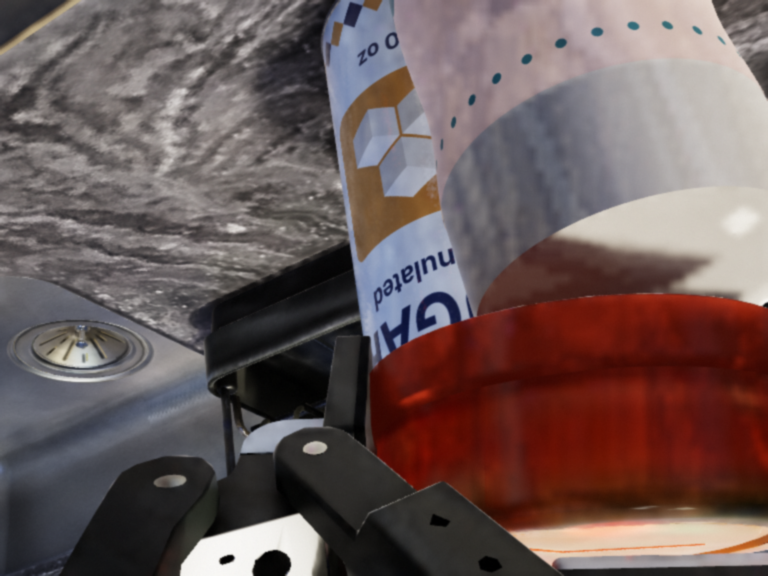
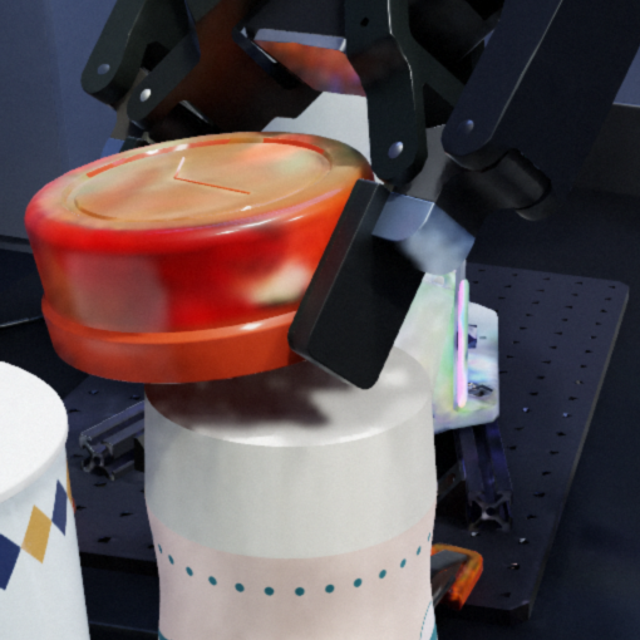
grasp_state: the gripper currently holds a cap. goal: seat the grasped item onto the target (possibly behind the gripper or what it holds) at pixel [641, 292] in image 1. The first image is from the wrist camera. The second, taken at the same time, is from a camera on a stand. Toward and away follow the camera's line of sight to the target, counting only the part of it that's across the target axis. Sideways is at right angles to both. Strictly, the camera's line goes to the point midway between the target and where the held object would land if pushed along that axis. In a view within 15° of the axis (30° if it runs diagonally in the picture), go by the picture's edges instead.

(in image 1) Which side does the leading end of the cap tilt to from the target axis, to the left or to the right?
Right

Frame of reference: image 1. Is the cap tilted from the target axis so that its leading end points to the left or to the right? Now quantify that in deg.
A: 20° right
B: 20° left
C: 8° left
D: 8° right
D

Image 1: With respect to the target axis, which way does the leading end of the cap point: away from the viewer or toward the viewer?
Toward

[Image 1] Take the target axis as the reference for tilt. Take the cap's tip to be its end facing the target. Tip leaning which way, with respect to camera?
Toward the camera.

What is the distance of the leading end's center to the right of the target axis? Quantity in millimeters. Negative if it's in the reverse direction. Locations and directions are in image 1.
-15.6

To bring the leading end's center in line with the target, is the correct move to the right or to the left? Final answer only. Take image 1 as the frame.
Right
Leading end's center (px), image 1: [575, 375]
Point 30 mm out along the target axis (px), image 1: [693, 444]
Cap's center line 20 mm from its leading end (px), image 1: [591, 486]
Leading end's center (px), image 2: [231, 309]
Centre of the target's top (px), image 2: [290, 379]
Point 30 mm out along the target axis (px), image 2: [286, 253]
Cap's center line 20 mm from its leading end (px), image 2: [212, 224]
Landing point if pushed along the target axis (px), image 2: [234, 362]
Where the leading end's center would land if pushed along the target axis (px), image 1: [558, 313]
